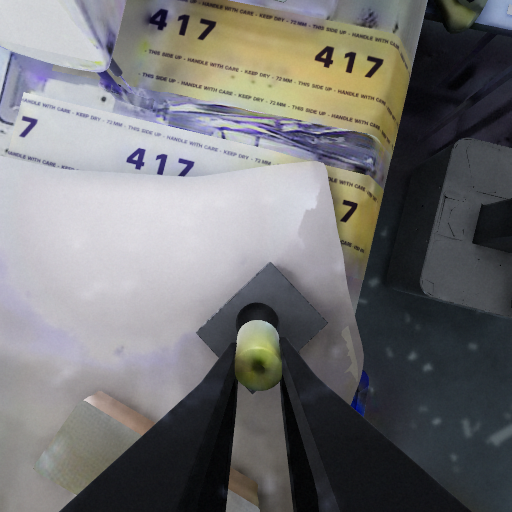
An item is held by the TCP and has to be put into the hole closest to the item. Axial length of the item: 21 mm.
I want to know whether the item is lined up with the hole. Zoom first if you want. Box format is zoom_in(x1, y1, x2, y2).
zoom_in(200, 260, 320, 380)
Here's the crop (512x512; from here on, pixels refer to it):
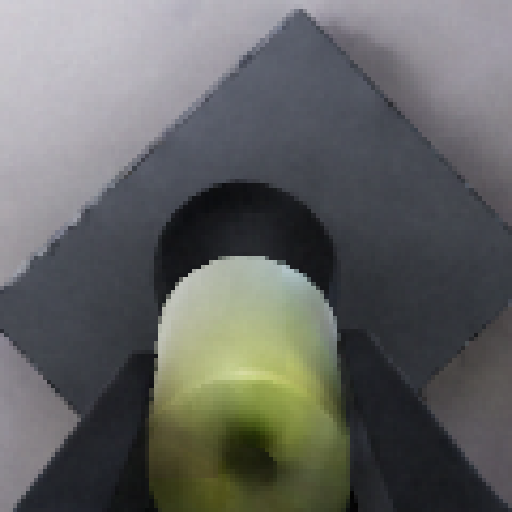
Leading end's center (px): [249, 337]
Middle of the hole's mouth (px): [246, 277]
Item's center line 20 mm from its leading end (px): [248, 461]
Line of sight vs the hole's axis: 15°
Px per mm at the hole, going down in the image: 7.4
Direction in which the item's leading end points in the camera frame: [0.01, -0.23, 0.97]

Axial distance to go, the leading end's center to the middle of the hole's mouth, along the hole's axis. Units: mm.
Unclear when looking along the axis: roughly 14 to 30 mm. A side view would help.
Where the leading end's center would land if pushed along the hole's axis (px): [249, 276]

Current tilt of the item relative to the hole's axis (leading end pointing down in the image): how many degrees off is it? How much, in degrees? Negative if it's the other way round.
-14

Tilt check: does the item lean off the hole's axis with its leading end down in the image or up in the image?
Up
